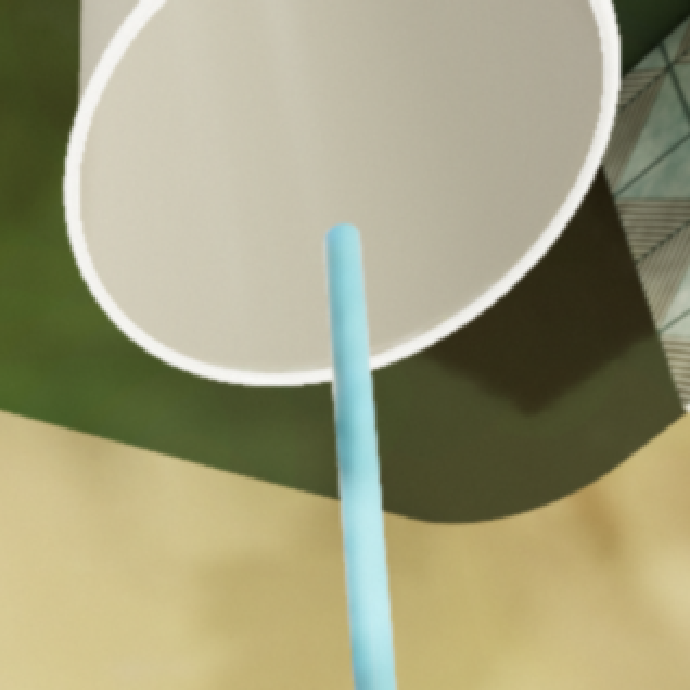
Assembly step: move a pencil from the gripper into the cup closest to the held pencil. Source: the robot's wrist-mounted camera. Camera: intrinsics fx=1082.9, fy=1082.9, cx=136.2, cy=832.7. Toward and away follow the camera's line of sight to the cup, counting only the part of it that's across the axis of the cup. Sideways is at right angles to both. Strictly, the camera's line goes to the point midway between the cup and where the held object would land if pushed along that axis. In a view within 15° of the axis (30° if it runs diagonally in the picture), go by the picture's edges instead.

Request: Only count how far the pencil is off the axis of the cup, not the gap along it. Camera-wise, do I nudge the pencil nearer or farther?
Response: nearer
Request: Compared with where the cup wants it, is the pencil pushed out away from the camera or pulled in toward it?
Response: Pushed out
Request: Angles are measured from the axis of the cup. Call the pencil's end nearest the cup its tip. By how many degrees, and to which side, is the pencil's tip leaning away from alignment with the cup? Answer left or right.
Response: 7 degrees, right
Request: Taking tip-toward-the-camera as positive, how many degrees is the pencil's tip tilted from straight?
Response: 2 degrees
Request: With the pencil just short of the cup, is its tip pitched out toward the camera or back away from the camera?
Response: Out toward the camera
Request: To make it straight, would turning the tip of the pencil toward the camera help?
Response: No
